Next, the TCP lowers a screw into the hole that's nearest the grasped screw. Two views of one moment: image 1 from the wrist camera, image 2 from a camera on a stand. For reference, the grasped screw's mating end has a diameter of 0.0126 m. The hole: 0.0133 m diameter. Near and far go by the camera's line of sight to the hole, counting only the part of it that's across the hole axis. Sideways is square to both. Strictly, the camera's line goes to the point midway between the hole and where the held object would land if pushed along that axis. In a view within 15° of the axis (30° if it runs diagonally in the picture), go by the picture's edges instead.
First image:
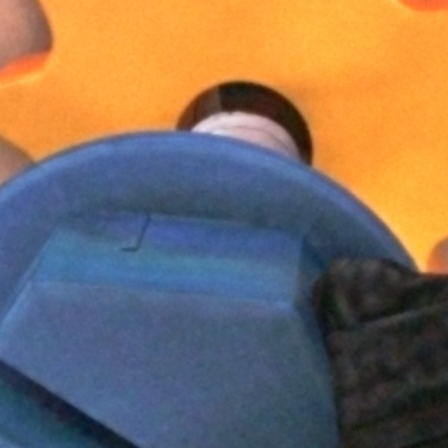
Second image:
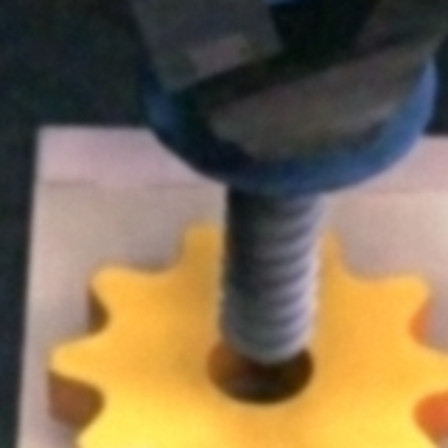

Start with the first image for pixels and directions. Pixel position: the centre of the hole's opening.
(242, 150)

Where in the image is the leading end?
(232, 171)

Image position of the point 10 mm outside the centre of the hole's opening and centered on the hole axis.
(220, 186)

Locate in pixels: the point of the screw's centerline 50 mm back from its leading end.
(162, 420)

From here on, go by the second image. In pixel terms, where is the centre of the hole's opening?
(259, 365)

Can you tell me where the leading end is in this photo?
(262, 331)

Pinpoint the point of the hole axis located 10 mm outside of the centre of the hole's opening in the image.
(262, 309)

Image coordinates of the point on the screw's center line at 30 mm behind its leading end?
(274, 174)

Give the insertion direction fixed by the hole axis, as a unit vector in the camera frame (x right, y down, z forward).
[-0.03, 0.66, 0.75]

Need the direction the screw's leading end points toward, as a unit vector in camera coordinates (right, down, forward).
[-0.04, 0.57, 0.82]

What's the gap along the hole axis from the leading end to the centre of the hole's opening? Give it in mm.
6.3 mm

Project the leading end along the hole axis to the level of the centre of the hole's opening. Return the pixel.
(260, 367)

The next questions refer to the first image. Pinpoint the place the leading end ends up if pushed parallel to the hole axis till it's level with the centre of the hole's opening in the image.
(245, 149)

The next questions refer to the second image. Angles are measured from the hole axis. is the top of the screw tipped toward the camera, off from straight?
yes

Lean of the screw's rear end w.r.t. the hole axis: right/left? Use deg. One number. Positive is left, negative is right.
-1

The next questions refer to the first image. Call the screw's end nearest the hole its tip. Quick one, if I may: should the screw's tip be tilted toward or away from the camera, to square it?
Toward

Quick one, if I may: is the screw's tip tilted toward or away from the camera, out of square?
Away
